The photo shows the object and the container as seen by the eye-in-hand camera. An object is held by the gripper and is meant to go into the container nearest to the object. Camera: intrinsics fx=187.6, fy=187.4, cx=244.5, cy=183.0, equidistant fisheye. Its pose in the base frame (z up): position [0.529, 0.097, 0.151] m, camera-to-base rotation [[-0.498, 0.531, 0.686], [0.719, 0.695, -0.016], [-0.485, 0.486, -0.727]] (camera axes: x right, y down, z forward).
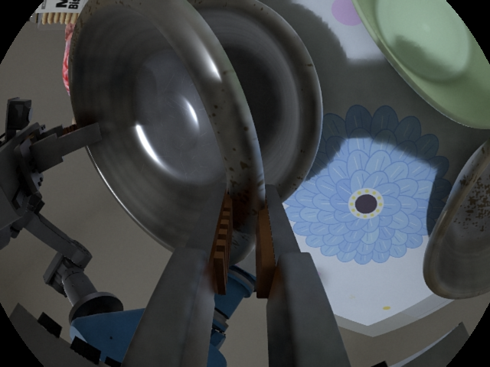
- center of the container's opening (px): (189, 116)
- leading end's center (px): (175, 122)
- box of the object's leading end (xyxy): [138, 54, 233, 179]
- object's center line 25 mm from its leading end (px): (149, 135)
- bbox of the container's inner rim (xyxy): [133, 5, 303, 209]
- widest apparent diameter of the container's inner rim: 208 px
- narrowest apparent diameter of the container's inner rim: 166 px
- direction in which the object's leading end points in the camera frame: [0.48, -0.55, 0.68]
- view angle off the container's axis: 47 degrees
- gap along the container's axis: 7.8 mm
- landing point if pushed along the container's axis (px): (182, 119)
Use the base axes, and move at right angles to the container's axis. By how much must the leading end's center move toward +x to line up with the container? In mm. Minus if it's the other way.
-6.7
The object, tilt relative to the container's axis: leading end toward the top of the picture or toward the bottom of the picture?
up
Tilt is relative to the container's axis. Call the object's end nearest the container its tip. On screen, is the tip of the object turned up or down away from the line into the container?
up
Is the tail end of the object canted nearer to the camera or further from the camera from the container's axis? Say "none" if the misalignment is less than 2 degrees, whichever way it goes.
none
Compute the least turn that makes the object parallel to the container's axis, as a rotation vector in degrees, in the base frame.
[3, -4, 0]
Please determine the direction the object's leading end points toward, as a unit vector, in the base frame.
[-0.06, -0.05, -1.00]
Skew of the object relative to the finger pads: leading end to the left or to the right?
right
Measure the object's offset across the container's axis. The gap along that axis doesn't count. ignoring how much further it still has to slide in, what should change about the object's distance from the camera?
make it closer
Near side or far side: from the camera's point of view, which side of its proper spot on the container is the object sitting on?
Far side
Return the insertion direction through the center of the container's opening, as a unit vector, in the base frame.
[0.00, 0.00, -1.00]
